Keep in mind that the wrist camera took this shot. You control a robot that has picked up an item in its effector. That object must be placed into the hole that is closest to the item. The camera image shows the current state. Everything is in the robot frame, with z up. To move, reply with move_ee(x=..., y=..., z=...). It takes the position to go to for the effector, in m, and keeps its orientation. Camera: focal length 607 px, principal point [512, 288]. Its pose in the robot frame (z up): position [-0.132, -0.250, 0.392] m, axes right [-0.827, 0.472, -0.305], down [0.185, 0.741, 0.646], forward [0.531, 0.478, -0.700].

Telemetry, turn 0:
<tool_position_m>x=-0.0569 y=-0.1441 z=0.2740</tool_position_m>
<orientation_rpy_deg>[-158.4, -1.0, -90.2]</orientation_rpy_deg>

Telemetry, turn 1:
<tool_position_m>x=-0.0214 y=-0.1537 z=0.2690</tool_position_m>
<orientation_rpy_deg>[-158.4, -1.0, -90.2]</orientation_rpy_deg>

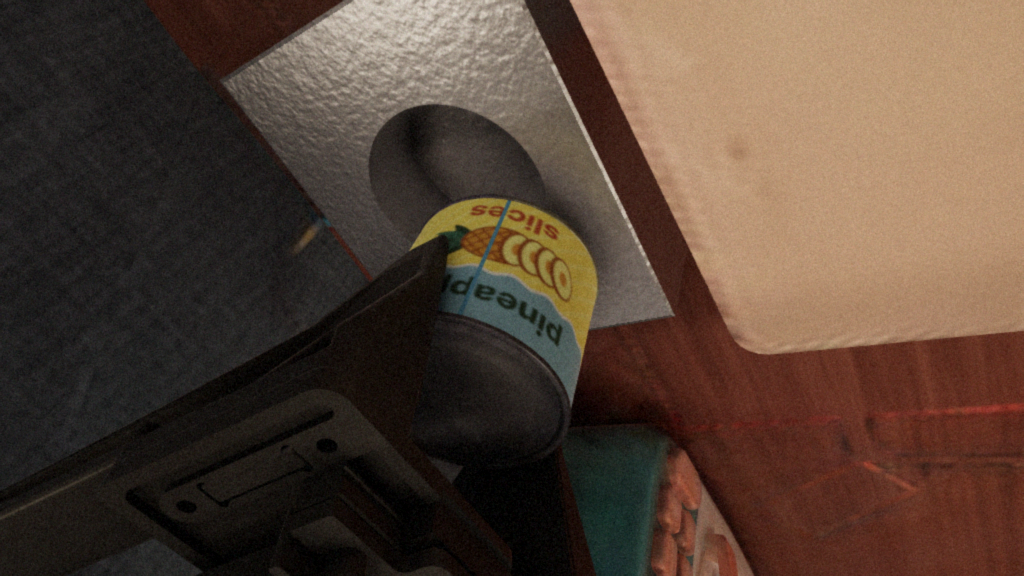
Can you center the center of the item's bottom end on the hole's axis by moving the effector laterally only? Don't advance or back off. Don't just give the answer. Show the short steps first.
Now at x=-0.0214 y=-0.1537 z=0.2690
Move by x=0.0100 y=-0.0278 z=0.0000
x: -0.0214 + 0.0100 = -0.0114
y: -0.1537 - 0.0278 = -0.1815
z: 0.2690 + 0.0000 = 0.2690
So: move_ee(x=-0.0114, y=-0.1815, z=0.2690)
